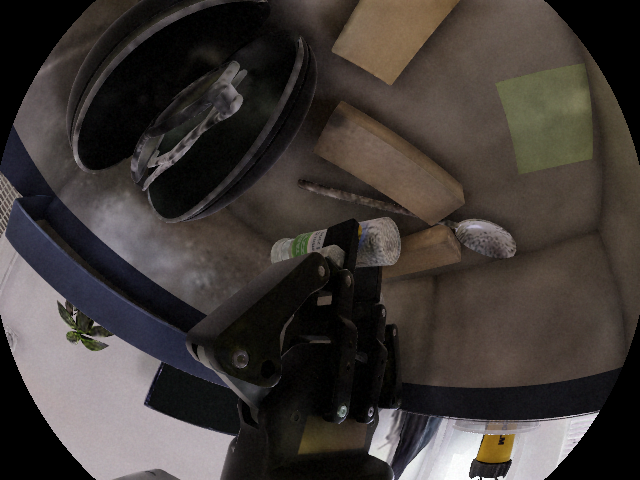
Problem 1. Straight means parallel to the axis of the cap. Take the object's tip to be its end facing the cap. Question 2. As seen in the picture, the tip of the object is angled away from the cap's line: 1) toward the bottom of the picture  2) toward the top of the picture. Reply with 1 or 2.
2
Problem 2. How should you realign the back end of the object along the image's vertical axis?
Tilt it up
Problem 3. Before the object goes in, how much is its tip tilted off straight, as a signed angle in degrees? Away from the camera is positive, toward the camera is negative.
-2°
